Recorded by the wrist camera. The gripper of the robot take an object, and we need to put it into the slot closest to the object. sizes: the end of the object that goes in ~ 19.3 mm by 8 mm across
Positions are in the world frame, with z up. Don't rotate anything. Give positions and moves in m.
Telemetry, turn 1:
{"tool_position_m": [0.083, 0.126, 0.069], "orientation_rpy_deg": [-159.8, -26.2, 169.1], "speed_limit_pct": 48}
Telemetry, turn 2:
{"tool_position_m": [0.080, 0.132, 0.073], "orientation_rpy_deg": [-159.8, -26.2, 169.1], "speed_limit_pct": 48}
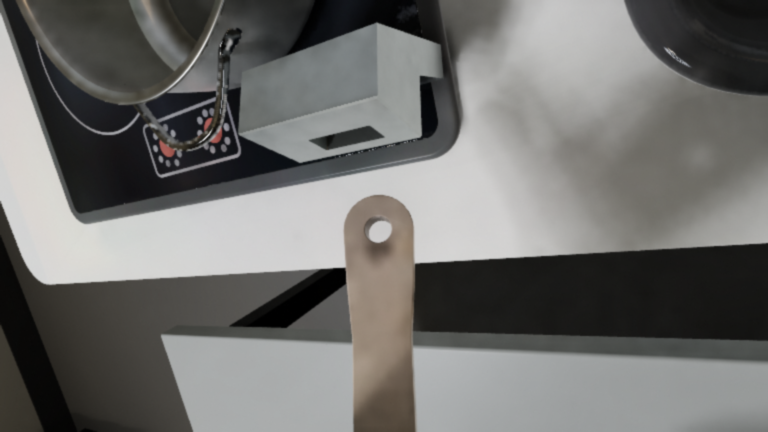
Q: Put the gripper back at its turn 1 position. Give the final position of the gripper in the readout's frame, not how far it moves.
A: [0.083, 0.126, 0.069]
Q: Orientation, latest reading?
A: [-159.8, -26.2, 169.1]
